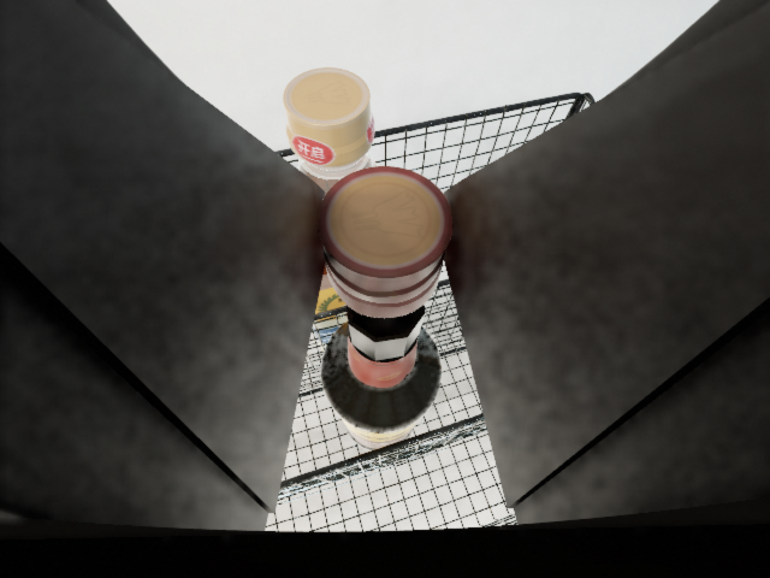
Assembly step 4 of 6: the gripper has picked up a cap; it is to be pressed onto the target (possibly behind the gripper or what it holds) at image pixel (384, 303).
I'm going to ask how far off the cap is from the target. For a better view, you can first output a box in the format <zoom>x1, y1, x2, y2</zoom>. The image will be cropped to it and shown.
<zoom>280, 160, 500, 380</zoom>
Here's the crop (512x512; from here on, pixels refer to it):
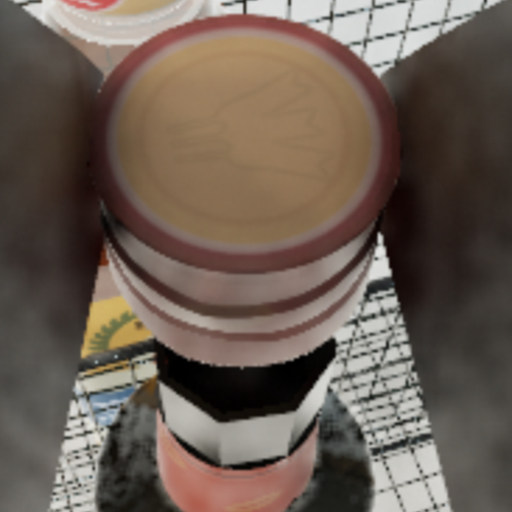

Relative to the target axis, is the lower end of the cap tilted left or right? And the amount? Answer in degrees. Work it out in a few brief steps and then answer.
Lower end at [241, 252]
20 mm back along its center line: [243, 158]
If it were straight, that would be at [244, 156]
The difference has a component of 1.3 px left
At about 9.68 px/mm, that's 1.3 / 9.68 = 0.1 mm
Its top leans asin(0.1 / 20) = 0° that way
Final answer: 0°

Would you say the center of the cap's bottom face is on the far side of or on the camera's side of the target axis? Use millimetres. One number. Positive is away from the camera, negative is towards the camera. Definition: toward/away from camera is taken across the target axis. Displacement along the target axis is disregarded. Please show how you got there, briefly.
Lower end at [241, 252], target at [242, 332]
Gap along the axis ≈ 18.3 mm
Pushed straight on, it lands at [239, 316]
Its miss has a component of 16.1 px away from the camera
Scale that way ≈ 6.4 px/mm
Offset = 16.1 / 6.4 = 2.5 mm
Final answer: 2.5

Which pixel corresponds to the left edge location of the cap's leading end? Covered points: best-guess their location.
[113, 248]

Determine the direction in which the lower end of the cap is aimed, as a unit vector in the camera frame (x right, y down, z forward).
[-0.01, 0.44, 0.90]

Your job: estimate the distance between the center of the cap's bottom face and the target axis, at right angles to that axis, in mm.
2.6
